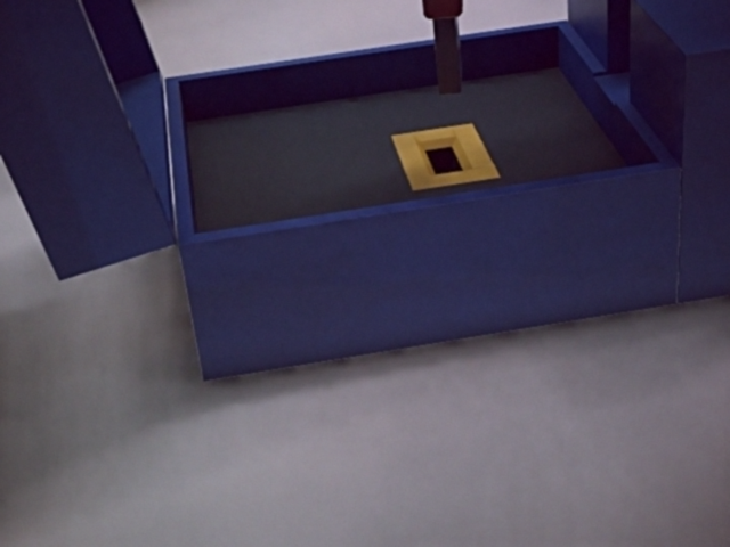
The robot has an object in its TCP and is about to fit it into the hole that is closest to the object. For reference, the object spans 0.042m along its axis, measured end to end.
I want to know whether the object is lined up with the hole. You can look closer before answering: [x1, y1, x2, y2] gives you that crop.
[350, 0, 610, 260]
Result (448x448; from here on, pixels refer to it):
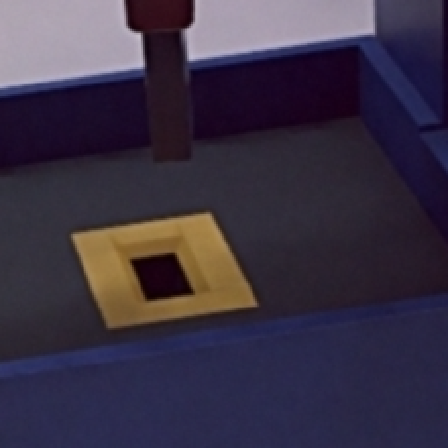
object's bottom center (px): (173, 143)
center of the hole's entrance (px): (161, 268)
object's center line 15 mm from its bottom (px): (163, 20)
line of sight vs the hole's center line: 63°
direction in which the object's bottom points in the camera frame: [0.11, 0.85, 0.51]
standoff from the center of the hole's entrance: 15.8 mm
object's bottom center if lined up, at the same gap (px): (153, 146)
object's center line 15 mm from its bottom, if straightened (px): (165, 21)
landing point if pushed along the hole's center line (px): (181, 264)

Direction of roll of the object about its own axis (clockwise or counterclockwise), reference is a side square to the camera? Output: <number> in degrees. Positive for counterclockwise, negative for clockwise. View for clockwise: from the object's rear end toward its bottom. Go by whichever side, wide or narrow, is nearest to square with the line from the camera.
-3

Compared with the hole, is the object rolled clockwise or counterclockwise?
clockwise

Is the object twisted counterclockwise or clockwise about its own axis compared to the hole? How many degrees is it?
clockwise, 13°

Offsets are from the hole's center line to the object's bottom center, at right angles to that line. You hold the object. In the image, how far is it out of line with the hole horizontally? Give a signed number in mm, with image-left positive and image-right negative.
-2.4 mm

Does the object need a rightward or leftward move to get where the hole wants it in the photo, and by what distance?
Leftward, 2.4 mm

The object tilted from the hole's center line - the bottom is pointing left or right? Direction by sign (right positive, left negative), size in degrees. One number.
1

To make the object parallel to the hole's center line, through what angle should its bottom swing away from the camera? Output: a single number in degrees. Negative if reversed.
1
